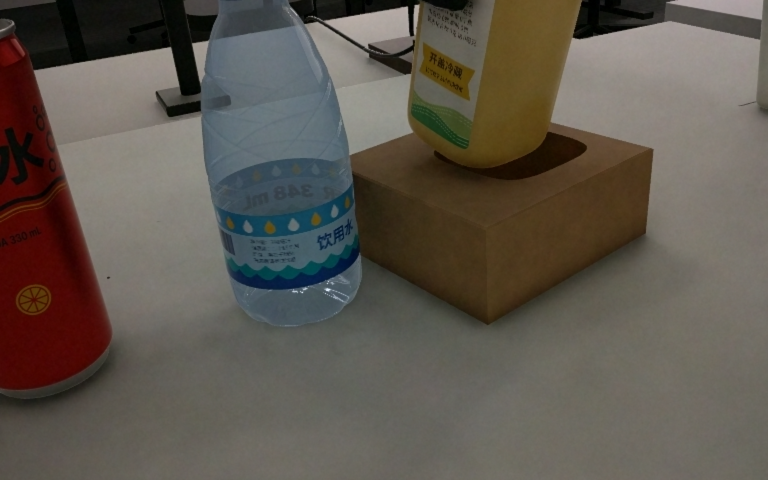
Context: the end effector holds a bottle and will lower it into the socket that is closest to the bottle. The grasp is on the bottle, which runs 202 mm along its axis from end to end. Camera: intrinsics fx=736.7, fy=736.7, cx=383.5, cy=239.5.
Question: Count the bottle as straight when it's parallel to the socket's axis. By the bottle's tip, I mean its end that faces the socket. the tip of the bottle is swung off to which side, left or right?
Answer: left

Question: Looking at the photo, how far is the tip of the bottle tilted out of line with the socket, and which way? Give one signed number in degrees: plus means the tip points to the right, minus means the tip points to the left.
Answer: -11°

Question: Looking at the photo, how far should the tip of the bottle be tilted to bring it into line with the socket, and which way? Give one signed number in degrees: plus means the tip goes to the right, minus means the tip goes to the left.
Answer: 11°

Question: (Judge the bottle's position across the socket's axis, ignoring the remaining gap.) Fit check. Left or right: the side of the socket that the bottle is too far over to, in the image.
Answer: Left

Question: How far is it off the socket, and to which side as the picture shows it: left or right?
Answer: 17.9 mm to the left

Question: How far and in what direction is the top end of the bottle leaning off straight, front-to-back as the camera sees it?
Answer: 9° toward the camera

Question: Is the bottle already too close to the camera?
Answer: Yes

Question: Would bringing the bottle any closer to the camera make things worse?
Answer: Yes
